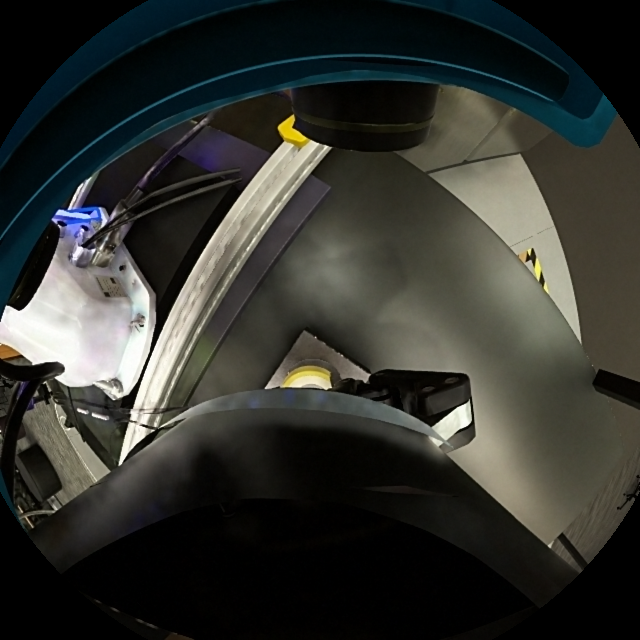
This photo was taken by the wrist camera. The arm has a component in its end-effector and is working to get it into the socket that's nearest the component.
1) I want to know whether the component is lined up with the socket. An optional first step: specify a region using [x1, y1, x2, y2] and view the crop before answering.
[260, 330, 360, 430]
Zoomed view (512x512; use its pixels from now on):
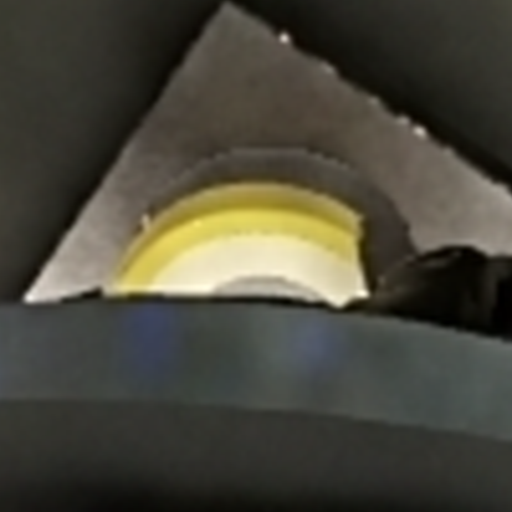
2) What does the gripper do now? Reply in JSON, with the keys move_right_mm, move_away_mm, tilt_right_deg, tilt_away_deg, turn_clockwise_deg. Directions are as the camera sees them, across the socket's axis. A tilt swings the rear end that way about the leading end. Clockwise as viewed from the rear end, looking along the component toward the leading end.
{"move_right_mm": 0.2, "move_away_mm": -0.3, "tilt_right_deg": -4, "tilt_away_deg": 2, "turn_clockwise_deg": 0}
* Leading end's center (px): x=263, y=312
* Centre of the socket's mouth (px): x=275, y=277
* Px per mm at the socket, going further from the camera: 6.0
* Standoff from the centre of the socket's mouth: 14.9 mm
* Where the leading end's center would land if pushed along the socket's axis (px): x=274, y=278
